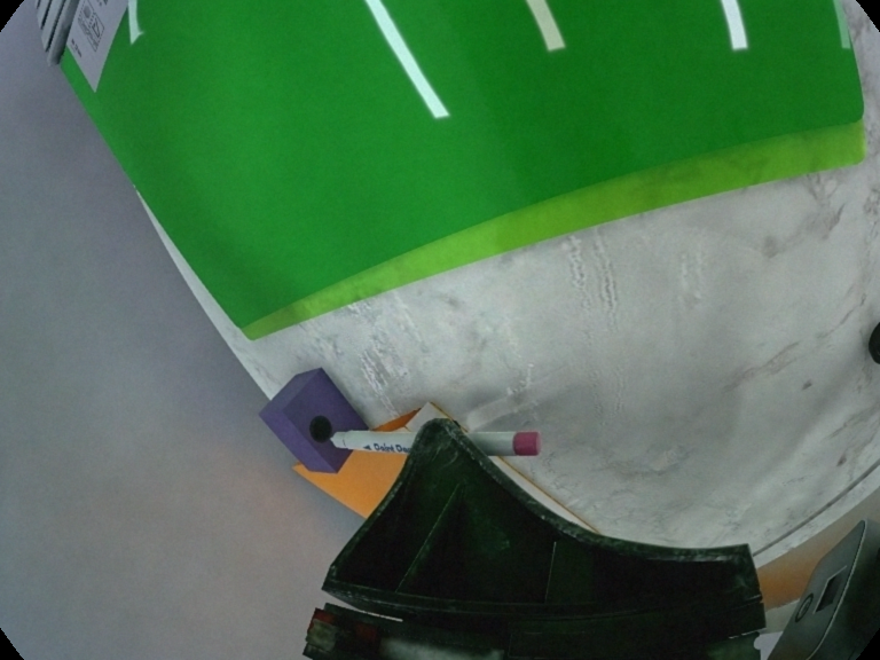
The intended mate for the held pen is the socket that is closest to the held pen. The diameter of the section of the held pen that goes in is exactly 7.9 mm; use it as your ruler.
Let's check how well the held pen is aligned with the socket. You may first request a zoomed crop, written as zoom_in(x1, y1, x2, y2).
zoom_in(260, 380, 380, 500)
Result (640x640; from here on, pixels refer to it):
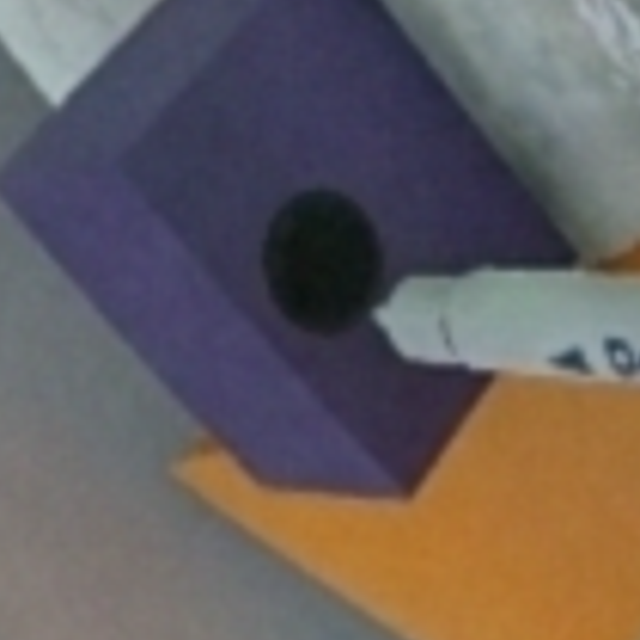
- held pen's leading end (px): (380, 314)
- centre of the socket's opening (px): (324, 262)
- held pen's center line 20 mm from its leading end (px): (525, 325)
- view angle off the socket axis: 34.1°
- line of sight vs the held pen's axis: 41.4°
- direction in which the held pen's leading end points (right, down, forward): [-0.85, 0.14, 0.51]
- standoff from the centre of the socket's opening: 18.8 mm
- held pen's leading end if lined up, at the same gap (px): (428, 255)
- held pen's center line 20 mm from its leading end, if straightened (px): (508, 310)

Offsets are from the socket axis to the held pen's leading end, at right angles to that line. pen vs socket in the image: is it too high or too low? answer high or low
low

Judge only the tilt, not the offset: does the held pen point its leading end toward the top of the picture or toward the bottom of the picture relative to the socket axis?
up

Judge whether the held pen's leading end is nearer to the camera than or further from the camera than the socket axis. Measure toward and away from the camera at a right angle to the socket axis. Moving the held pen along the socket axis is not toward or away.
nearer

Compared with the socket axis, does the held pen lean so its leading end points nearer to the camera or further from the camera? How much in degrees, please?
nearer, 5.5°

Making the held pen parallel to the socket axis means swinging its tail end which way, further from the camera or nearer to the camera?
nearer
